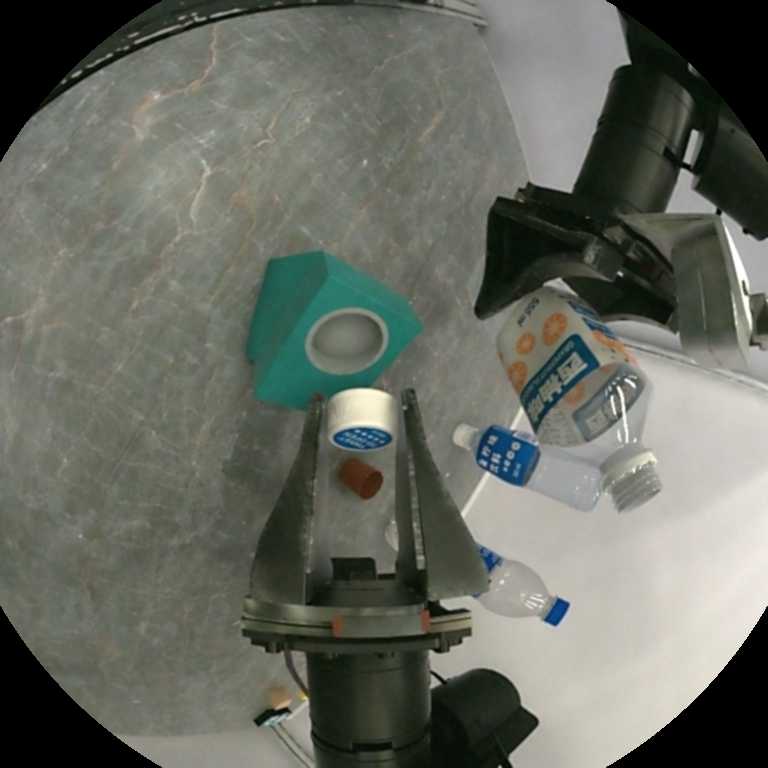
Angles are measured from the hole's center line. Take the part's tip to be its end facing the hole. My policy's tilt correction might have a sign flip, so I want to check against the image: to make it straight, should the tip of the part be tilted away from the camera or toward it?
The tip should be tilted away from the camera.
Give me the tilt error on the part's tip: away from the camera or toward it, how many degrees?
Toward the camera, 9.1°
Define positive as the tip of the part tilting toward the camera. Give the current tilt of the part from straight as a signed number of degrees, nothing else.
9.1
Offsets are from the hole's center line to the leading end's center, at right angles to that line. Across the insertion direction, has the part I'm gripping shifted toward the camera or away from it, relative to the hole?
It has shifted away from the camera.
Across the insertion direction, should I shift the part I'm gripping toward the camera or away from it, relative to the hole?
I should shift it toward the camera.
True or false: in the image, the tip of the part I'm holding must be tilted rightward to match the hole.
False
